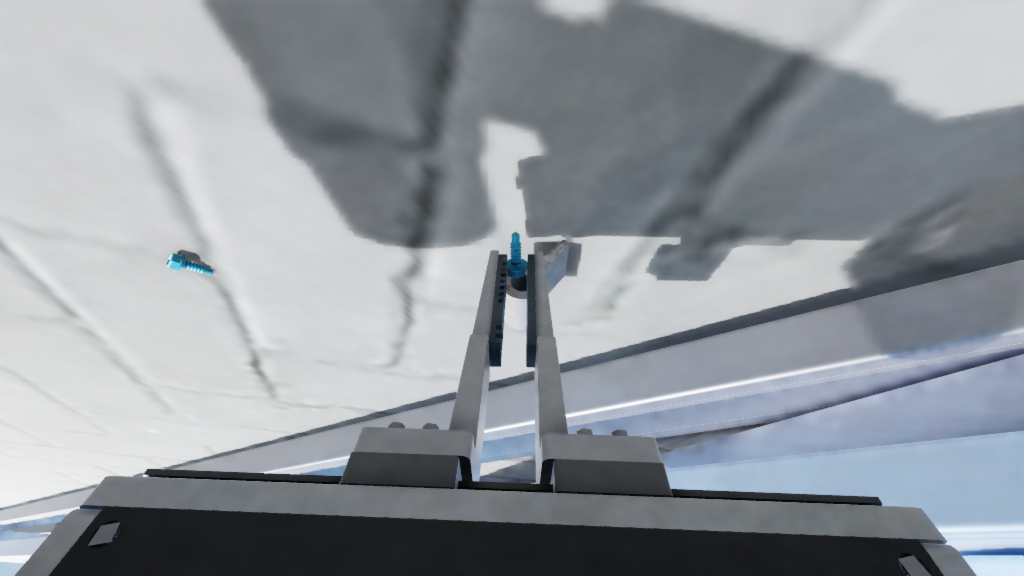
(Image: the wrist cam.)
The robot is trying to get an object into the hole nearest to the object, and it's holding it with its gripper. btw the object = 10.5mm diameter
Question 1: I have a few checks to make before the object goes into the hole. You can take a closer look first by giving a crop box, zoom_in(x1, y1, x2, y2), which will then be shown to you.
zoom_in(450, 200, 560, 310)
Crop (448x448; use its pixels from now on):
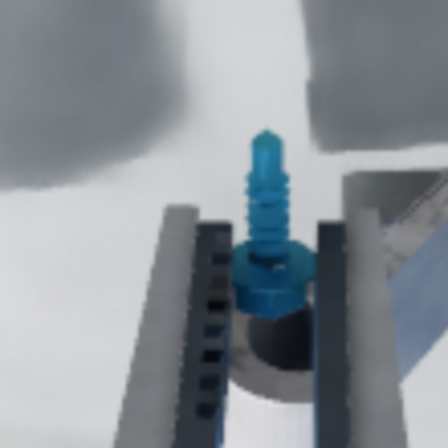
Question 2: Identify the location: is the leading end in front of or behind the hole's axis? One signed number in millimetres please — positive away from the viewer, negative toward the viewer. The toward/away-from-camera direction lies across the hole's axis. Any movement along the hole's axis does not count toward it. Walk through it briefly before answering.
Leading end at [269, 300], hole at [296, 332]
Gap along the axis ≈ 6.3 mm
Pushed straight in, it lands at [270, 336]
Its miss has a component of 3.9 px toward the viewer
Scale that way ≈ 6.99 px/mm
Offset = 3.9 / 6.99 = 0.6 mm
Answer: -0.6
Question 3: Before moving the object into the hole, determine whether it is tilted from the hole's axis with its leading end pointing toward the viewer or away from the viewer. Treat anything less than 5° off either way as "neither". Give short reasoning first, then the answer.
If it were straight, the object would be seen about 40° from end-on
It's seen about 57° from end-on
Its rear end leans 57 - 40 = 17° away from the viewer, so its leading end points toward the viewer
Answer: toward
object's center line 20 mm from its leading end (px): [266, 135]
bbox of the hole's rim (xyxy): [246, 294, 346, 372]
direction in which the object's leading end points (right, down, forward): [0.02, 0.81, 0.58]
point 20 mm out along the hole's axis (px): [297, 209]
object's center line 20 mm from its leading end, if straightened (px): [268, 170]
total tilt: 17°
